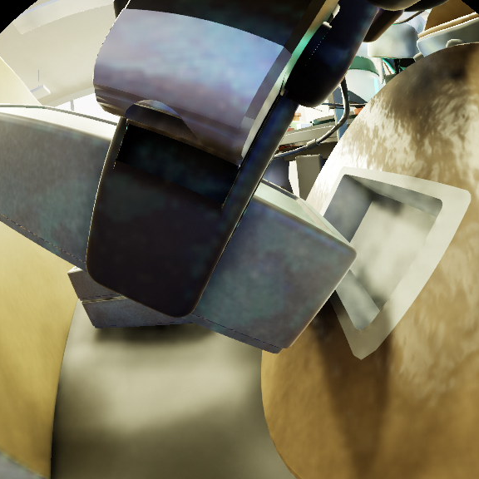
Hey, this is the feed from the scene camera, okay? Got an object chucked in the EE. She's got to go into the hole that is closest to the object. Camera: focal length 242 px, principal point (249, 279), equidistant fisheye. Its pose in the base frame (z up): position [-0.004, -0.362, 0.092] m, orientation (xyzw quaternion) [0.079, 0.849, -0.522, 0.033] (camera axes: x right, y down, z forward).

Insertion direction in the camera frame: [0.93, 0.35, 0.15]
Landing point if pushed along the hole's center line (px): (324, 270)
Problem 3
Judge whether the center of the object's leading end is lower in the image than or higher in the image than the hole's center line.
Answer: Lower
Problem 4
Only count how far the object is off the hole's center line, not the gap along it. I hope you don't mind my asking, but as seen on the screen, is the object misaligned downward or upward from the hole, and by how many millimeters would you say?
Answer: Downward, 14 mm
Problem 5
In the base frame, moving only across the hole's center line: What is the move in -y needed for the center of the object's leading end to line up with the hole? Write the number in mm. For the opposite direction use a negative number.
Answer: -4
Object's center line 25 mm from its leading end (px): (221, 222)
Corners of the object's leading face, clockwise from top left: (309, 202), (364, 255), (285, 359), (273, 263)
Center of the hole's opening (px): (352, 228)
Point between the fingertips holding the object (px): (176, 252)
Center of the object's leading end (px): (302, 260)
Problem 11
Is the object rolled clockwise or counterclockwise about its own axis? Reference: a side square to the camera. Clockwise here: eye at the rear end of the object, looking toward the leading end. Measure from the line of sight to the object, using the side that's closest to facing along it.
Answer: Clockwise
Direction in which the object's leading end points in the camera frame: [0.90, 0.40, 0.18]
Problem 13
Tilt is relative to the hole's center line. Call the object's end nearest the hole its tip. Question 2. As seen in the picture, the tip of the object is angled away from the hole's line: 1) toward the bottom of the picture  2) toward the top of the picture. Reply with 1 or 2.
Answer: 1
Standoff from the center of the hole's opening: 8 mm
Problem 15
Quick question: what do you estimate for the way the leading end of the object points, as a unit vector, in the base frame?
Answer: [-0.82, 0.11, -0.56]
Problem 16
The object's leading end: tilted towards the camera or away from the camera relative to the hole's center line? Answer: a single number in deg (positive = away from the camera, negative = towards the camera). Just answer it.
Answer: +1
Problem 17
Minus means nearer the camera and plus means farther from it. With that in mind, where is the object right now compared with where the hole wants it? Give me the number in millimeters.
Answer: +6 mm
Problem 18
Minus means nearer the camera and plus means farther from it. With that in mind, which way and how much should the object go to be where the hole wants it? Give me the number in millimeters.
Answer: -6 mm
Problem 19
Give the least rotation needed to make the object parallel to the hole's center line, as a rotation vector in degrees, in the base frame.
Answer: [1, 4, 0]
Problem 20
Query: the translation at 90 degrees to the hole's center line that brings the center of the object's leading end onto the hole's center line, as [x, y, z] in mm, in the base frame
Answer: [-7.1, 4.1, 13.0]
